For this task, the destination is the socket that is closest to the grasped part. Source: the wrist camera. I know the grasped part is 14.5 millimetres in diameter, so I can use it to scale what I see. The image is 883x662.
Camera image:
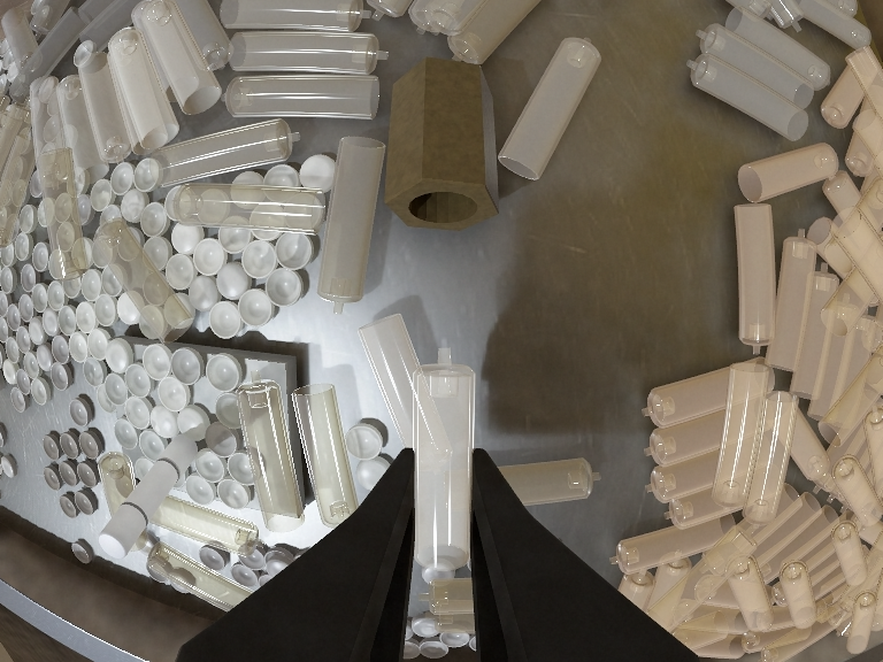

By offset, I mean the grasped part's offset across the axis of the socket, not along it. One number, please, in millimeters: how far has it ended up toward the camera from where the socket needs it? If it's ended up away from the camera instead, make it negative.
-3.1 mm
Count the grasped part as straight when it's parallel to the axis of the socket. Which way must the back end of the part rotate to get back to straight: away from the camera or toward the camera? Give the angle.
Toward the camera, 14°
